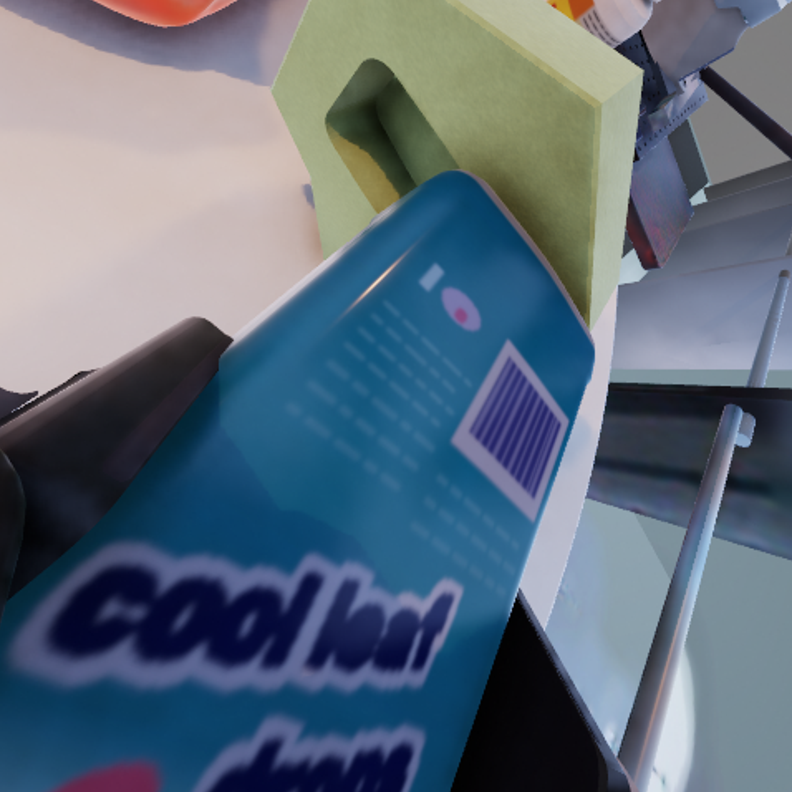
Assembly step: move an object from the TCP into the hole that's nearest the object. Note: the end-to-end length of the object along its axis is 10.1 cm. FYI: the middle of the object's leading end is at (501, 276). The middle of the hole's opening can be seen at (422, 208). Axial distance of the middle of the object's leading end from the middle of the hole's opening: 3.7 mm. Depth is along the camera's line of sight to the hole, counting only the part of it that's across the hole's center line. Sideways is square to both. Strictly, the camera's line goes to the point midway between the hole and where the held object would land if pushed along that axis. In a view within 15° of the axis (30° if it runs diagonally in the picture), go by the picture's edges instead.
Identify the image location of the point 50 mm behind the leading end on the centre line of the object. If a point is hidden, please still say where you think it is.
(374, 465)

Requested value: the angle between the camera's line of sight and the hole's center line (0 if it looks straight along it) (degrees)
53 degrees

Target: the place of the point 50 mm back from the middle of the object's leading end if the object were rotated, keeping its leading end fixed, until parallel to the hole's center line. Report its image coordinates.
(346, 446)

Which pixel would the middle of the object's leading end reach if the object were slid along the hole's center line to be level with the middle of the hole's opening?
(509, 268)

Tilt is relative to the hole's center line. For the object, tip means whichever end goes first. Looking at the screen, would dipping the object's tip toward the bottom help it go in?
Yes

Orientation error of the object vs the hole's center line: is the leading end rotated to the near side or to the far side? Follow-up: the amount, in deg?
far side, 3 degrees

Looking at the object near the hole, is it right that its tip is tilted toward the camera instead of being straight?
No

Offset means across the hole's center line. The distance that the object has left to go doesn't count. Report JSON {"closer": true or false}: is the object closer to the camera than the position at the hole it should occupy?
{"closer": true}

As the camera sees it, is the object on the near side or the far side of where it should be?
the near side
